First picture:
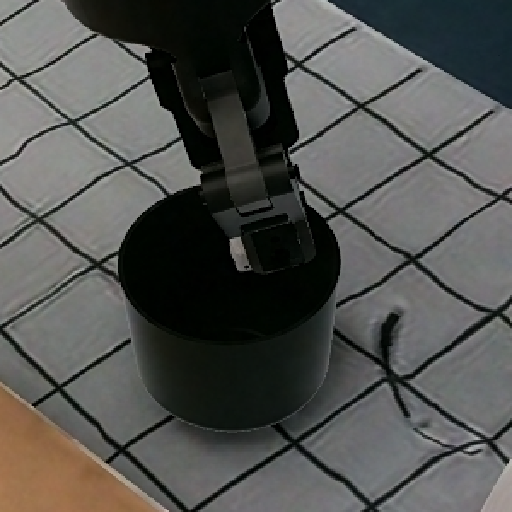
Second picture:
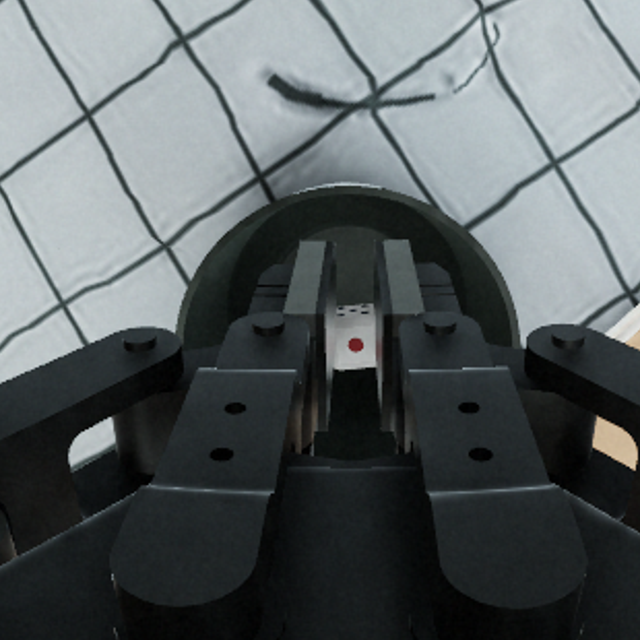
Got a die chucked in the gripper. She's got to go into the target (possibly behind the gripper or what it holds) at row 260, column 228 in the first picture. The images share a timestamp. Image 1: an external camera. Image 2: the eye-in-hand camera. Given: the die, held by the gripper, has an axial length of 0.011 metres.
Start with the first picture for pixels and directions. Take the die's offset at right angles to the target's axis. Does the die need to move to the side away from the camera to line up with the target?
Yes
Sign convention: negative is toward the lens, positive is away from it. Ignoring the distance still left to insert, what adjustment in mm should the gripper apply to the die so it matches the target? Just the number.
1
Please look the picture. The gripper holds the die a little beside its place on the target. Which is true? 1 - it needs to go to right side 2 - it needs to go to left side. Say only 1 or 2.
2
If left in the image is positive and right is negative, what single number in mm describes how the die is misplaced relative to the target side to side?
-7 mm
